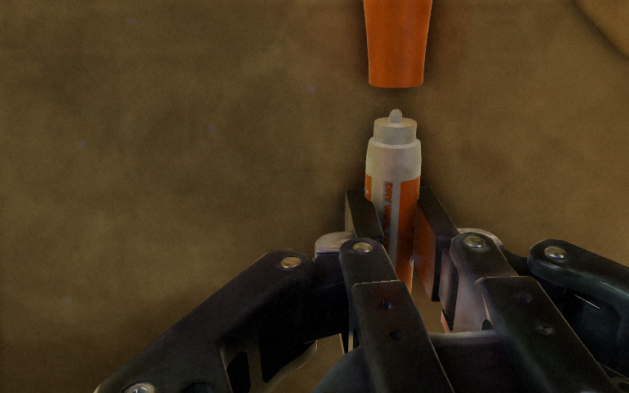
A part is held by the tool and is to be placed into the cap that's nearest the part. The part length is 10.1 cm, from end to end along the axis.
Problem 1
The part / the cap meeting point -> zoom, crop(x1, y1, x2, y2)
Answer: crop(310, 60, 500, 250)
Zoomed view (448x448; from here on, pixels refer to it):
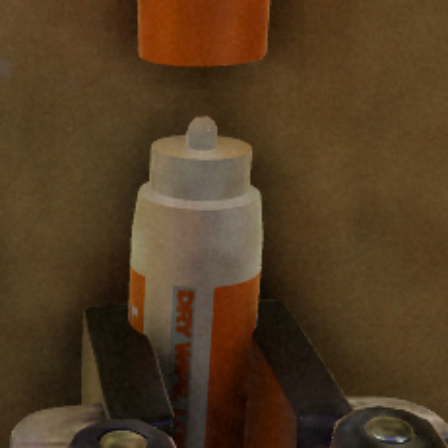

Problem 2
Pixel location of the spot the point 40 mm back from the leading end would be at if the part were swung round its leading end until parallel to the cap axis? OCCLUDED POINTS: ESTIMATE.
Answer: (196,396)

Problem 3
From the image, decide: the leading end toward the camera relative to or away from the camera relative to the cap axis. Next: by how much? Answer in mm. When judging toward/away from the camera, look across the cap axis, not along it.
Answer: away, 2 mm

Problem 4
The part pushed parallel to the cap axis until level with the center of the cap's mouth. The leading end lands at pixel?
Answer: (204,50)

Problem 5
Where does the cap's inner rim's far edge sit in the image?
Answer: (202,42)

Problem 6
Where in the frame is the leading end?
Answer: (203,116)

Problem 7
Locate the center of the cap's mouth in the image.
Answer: (202,53)

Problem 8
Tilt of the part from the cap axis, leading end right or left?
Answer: right

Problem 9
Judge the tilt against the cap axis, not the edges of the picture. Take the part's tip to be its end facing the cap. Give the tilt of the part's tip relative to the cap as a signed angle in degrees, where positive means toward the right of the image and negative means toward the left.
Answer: +1.8°

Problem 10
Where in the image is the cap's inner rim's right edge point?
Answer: (260,52)

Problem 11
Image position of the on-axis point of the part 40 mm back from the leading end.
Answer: (187,397)

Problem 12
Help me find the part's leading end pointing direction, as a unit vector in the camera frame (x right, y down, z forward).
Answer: [-0.01, -0.92, -0.40]
